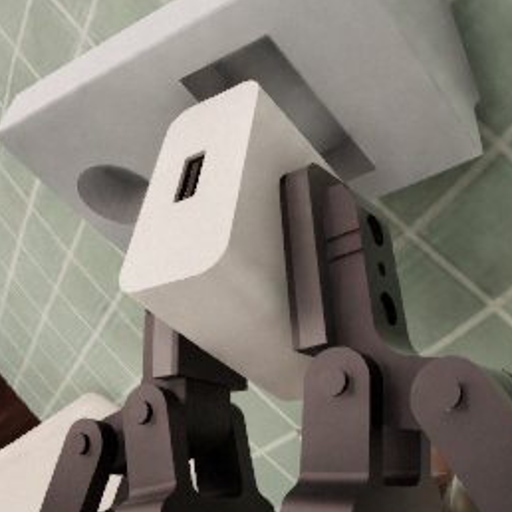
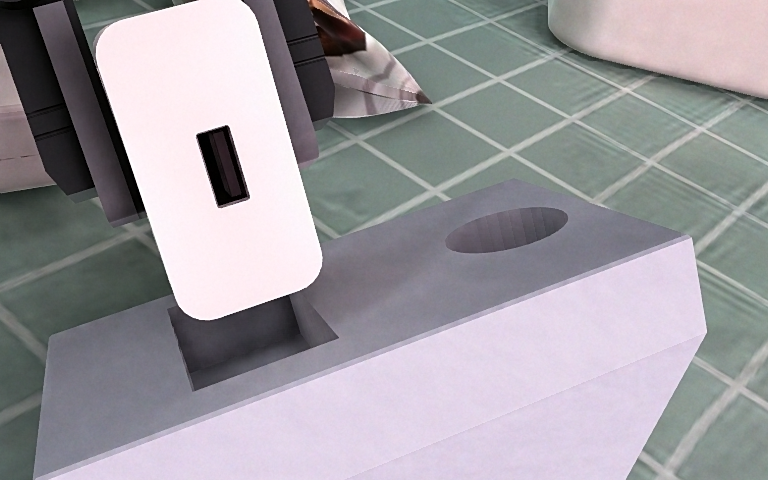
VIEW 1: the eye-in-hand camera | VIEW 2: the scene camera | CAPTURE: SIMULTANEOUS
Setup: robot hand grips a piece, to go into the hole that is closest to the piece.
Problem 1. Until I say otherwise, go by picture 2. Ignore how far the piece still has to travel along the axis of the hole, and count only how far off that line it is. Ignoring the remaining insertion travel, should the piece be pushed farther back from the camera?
No.
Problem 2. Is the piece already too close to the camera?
No
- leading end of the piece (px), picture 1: (277, 164)
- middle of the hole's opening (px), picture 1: (281, 127)
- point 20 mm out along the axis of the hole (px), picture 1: (273, 186)
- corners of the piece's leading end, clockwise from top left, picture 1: (178, 113), (255, 76), (368, 207), (295, 233)
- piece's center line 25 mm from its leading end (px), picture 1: (265, 246)
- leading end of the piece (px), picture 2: (236, 269)
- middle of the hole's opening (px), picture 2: (243, 321)
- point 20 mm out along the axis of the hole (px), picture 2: (212, 225)
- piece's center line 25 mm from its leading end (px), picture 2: (198, 146)
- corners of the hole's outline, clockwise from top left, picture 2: (166, 308), (281, 269), (339, 338), (192, 392)
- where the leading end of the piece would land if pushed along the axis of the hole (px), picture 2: (250, 314)
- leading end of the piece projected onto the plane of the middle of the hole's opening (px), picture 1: (281, 137)
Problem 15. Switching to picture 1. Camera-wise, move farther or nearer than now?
Nearer
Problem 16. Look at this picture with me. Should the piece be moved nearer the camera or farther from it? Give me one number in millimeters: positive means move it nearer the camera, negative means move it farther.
+3.2 mm
